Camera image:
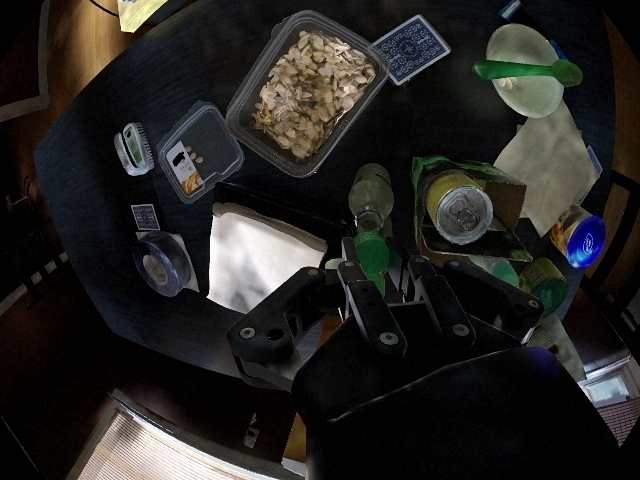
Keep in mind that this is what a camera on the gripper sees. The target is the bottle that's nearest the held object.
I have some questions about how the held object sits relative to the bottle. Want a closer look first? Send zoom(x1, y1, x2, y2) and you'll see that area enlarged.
zoom(330, 180, 430, 280)
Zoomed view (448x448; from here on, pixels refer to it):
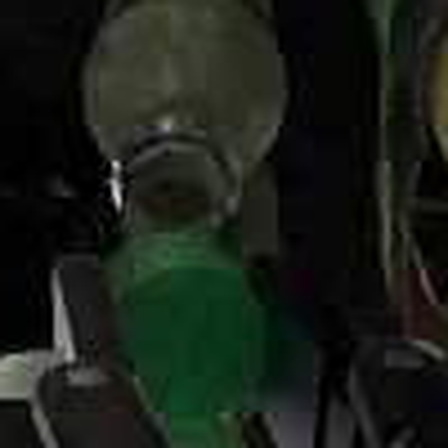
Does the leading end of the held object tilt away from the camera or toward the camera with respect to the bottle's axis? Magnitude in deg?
11.1° away
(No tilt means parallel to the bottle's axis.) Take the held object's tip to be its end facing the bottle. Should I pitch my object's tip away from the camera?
No.
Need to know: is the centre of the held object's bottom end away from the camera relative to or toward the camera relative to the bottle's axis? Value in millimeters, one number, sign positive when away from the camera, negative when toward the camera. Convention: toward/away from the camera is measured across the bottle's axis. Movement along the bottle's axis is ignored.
0.4
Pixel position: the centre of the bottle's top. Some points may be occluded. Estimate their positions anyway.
(172, 220)
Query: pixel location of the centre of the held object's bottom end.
(164, 308)
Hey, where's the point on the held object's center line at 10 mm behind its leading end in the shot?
(176, 330)
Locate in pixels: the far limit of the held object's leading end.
(159, 381)
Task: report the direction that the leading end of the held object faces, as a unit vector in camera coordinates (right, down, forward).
[-0.01, -0.31, 0.95]
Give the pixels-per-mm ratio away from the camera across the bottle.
4.9
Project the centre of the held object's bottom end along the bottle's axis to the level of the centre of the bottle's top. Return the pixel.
(173, 222)
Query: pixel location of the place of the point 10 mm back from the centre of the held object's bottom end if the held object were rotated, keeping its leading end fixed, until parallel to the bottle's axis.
(161, 341)
